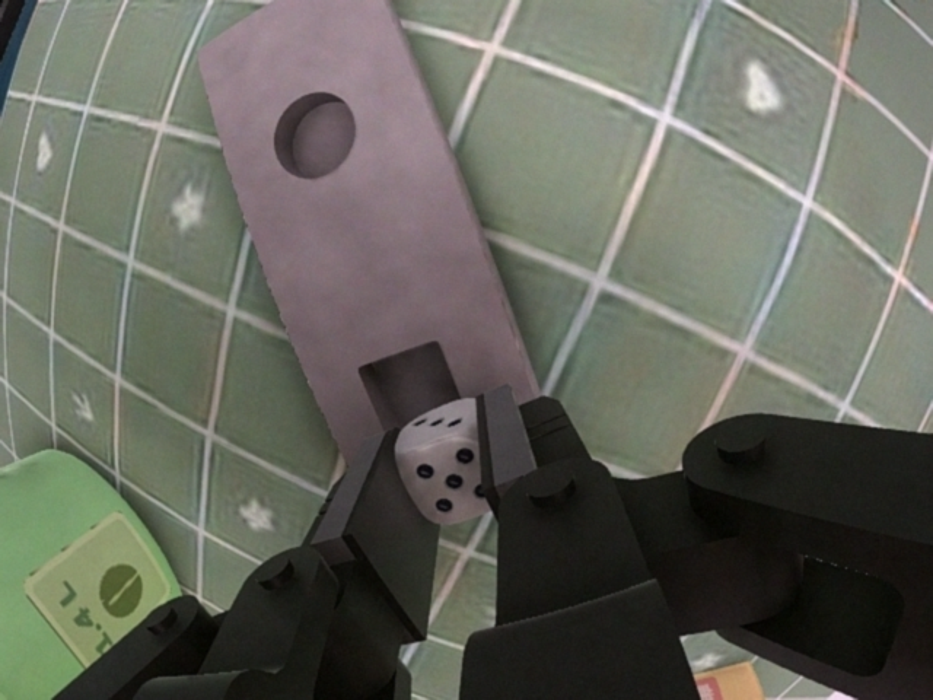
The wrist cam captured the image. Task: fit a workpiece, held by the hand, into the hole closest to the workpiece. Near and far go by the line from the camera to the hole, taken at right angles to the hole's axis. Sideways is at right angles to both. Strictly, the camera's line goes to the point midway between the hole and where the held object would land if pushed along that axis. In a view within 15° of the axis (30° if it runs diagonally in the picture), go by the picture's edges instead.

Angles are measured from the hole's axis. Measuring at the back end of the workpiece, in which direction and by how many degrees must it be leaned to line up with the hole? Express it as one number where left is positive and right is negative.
+5°
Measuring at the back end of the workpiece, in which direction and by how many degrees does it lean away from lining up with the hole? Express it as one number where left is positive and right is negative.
-5°
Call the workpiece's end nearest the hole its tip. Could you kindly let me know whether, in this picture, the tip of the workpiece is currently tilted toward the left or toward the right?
The tip is tilted toward the left.
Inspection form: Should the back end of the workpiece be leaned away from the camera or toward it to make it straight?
The back end should be leaned 4° away from the camera.
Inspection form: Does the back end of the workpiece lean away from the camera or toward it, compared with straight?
The back end leans 4° toward the camera.
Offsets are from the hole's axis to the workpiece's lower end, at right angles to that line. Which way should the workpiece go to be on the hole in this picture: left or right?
left
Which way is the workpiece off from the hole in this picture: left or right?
right
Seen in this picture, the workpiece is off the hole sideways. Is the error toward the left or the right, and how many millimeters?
Toward the right, 13.5 mm
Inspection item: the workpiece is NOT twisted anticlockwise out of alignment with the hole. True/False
False
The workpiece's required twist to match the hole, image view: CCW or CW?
CW
